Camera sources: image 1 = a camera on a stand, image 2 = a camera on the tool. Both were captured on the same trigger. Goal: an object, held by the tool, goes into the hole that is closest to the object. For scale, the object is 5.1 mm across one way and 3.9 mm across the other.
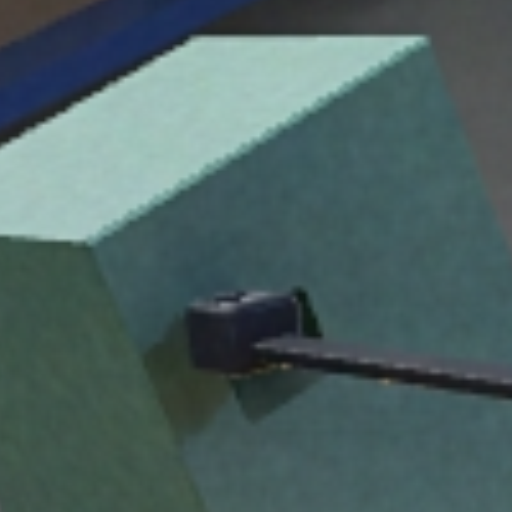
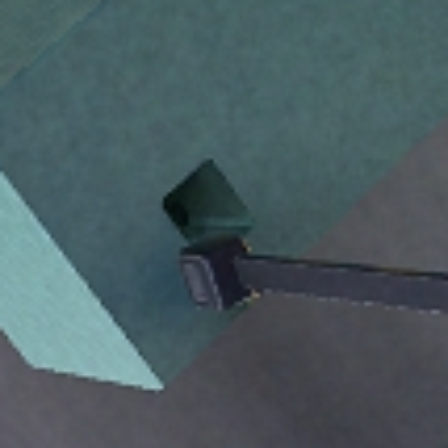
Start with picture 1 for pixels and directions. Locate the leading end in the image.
[218, 328]

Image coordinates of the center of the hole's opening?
[275, 355]

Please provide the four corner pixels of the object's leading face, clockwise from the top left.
[177, 304], [250, 287], [259, 351], [186, 370]

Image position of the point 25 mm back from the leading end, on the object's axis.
[482, 365]

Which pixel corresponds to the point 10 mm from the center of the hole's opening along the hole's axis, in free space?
[376, 367]

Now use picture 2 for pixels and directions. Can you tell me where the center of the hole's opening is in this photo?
[209, 213]

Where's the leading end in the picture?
[202, 270]

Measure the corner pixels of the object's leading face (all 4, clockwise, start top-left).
[171, 251], [211, 231], [232, 289], [192, 309]

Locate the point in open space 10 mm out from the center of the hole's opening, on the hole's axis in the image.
[270, 216]

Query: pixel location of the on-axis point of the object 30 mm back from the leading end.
[409, 294]

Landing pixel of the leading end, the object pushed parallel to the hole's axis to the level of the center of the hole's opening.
[199, 270]

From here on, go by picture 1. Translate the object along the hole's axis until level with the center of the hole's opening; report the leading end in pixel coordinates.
[214, 327]

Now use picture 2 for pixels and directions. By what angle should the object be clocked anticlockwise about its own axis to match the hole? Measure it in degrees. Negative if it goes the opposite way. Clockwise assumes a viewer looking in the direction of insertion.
17

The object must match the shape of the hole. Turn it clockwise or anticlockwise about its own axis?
Anticlockwise

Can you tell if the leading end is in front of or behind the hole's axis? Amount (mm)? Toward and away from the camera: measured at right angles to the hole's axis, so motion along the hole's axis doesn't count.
In front, 0.4 mm

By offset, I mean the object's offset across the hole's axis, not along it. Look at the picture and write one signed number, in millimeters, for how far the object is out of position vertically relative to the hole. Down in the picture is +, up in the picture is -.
+4.7 mm

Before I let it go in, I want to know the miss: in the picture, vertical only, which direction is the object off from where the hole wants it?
Down

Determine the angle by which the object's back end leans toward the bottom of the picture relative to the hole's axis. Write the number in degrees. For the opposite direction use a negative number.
1

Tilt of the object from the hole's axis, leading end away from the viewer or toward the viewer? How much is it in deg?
Toward, 1°

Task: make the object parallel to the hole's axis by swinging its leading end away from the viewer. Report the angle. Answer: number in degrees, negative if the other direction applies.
1

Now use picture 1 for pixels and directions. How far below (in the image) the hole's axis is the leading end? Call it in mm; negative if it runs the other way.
-1.2

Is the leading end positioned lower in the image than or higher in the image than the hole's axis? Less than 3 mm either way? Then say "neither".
neither
